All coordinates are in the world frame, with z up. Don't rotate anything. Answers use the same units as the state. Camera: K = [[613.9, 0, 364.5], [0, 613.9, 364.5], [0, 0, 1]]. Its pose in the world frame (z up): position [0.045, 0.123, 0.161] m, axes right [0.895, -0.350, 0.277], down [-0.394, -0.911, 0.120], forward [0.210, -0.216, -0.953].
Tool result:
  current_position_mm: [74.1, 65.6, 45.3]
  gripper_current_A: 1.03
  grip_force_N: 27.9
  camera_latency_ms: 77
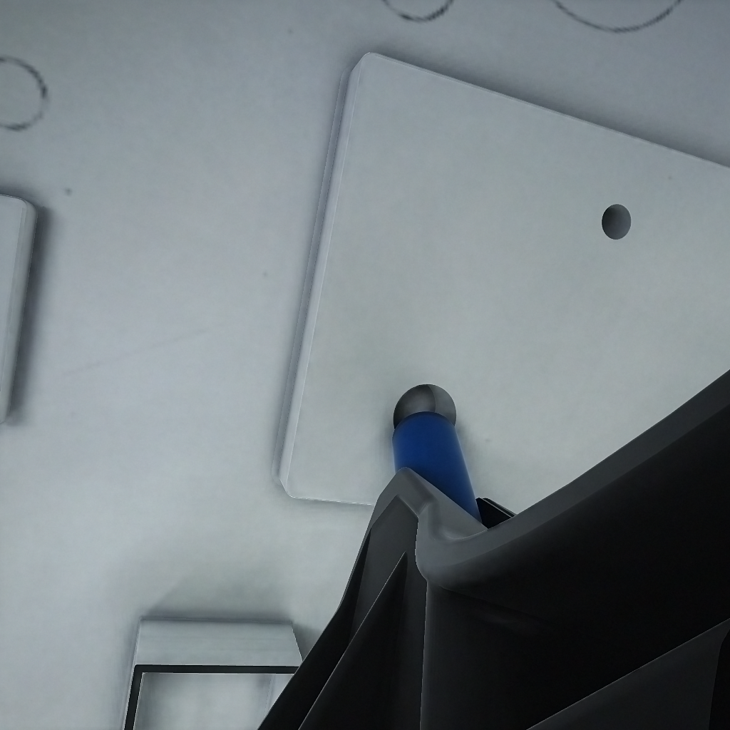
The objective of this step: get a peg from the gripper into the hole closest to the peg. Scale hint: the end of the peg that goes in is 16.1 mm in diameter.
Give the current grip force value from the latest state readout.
27.9 N

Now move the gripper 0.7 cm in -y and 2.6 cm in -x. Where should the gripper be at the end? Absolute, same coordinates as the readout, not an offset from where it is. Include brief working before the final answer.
Now at [74.1, 65.6, 45.3]
Move by [-26.0, -7.0, 0.0]
x: 74.1 - 26.0 = 48.1
y: 65.6 - 7.0 = 58.6
z: 45.3 + 0.0 = 45.3
Answer: [48.1, 58.6, 45.3]

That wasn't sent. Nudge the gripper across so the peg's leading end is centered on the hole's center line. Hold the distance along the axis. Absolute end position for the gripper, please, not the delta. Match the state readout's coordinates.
[77.5, 69.1, 45.3]
